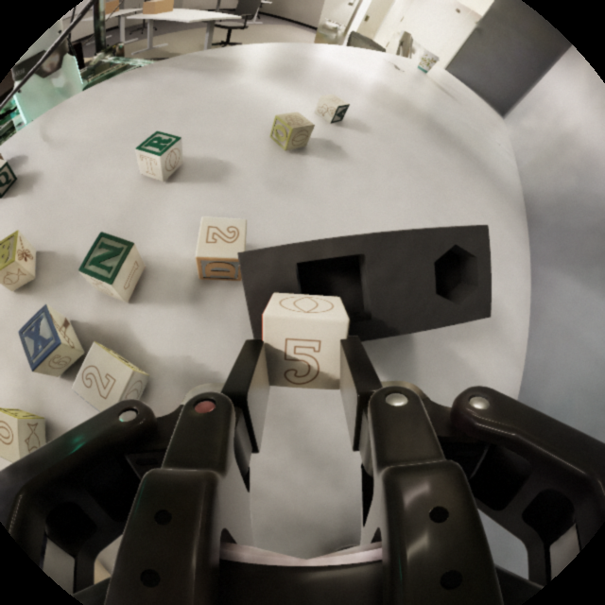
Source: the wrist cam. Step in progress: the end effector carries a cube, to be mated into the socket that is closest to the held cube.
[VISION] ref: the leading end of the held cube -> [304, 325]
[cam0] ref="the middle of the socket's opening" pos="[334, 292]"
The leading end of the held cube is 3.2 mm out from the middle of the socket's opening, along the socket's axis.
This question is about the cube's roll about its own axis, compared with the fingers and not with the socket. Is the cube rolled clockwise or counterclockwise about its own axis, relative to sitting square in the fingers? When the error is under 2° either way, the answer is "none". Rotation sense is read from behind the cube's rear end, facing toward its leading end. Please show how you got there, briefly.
Across its leading end, its midline runs from [272, 322] to [337, 326]
Square in the fingers, that would run from [272, 326] to [337, 323]
So it's rolled about 6° clockwise
=> Clockwise
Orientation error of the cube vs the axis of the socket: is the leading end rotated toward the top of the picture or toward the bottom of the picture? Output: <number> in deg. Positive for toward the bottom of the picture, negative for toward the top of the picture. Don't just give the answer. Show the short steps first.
Leading end at [304, 325]
30 mm back along its center line: [303, 355]
If it were straight, that would be at [303, 349]
The difference has a component of 6.0 px toward the bottom of the picture
At about 2.55 px/mm, that's 6.0 / 2.55 = 2.4 mm
Its rear end leans asin(2.4 / 30) = 5° that way, so its leading end points toward the top of the picture
=> -5
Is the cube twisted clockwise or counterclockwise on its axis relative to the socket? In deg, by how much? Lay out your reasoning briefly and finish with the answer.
Across its leading end, its midline runs from [272, 322] to [337, 326]
Matched to the socket, that would run from [272, 329] to [337, 320]
So it's rolled about 12° clockwise
=> Clockwise, 12°
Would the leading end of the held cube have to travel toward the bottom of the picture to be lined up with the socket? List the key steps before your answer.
Leading end at [304, 325], socket at [334, 292]
Gap along the axis ≈ 3.2 mm
Pushed straight in, it lands at [305, 323]
Its miss has a component of 31.1 px toward the bottom of the picture
Scale that way ≈ 2.06 px/mm
Offset = 31.1 / 2.06 = 15.1 mm
=> No
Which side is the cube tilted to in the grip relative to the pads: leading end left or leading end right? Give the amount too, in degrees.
Right, 1°
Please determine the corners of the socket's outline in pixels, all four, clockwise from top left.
[294, 263], [365, 253], [372, 319], [305, 329]
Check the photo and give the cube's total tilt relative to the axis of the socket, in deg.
4°
